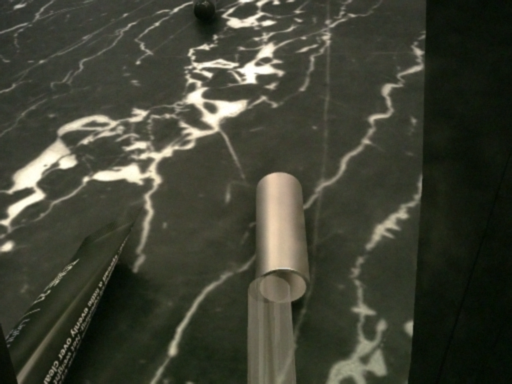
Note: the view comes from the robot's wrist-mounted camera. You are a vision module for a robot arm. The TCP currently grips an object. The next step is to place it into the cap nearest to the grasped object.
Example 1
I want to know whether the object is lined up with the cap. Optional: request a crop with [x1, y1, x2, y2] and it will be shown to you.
[170, 184, 370, 384]
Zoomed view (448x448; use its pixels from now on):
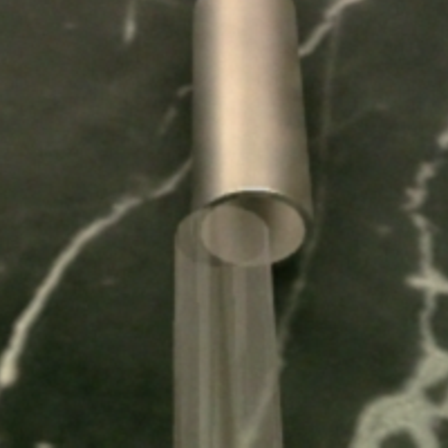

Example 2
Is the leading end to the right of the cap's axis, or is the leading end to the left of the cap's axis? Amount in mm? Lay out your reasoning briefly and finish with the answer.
Leading end at [222, 236], cap at [252, 232]
Gap along the axis ≈ 2.7 mm
Pushed straight in, it lands at [221, 218]
Its miss has a component of 30.5 px to the left
Scale that way ≈ 8.83 px/mm
Offset = 30.5 / 8.83 = 3.5 mm
=> Left, 3.5 mm

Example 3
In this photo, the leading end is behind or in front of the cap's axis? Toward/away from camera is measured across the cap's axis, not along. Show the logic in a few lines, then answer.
Leading end at [222, 236], cap at [252, 232]
Gap along the axis ≈ 2.7 mm
Pushed straight in, it lands at [221, 218]
Its miss has a component of 14.5 px toward the viewer
Scale that way ≈ 5.9 px/mm
Offset = 14.5 / 5.9 = 2.5 mm
=> In front

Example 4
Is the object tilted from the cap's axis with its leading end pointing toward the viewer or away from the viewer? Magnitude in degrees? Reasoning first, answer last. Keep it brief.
Leading end at [222, 236]
20 mm back along its center line: [226, 393]
If it were straight, that would be at [224, 391]
The difference has a component of 2.7 px away from the viewer
At about 5.9 px/mm, that's 2.7 / 5.9 = 0.5 mm
Its back end leans asin(0.5 / 20) = 1° that way, so its leading end points toward the viewer
=> Toward, 1 degree
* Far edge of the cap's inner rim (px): [253, 266]
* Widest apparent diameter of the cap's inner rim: 103 px
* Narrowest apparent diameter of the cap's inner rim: 69 px
